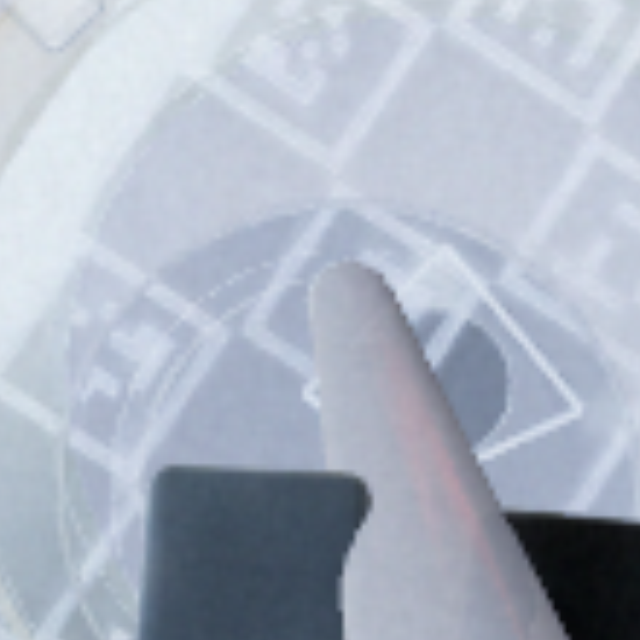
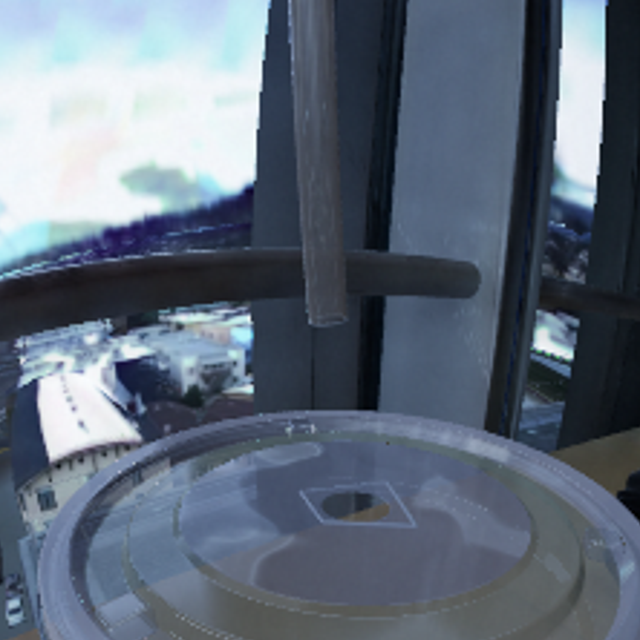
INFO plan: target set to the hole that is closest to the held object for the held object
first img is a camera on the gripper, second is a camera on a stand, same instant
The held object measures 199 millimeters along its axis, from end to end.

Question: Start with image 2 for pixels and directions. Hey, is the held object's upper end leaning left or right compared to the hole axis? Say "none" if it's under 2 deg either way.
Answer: left
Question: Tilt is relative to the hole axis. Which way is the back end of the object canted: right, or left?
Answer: It's canted left.
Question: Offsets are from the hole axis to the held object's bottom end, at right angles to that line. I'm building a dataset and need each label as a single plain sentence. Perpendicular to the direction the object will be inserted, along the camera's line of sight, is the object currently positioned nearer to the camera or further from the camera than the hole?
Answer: It is positioned further from the camera.
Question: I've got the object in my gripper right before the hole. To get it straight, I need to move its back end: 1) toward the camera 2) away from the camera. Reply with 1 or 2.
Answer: 2
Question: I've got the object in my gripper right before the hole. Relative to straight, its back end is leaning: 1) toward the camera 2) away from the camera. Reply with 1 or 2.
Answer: 1
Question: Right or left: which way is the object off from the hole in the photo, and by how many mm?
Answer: Left, 6.6 mm
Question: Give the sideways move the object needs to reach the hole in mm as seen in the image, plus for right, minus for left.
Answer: +6.6 mm
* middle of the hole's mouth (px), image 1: x=452, y=370
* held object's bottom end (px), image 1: x=351, y=303
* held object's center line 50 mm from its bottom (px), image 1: x=367, y=357
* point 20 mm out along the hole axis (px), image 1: x=468, y=343
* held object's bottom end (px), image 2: x=328, y=321
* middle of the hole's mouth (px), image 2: x=365, y=501
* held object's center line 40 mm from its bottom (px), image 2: x=313, y=63
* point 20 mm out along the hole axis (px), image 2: x=370, y=379
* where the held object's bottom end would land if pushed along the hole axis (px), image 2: x=325, y=486
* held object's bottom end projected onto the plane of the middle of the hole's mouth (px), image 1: x=341, y=344
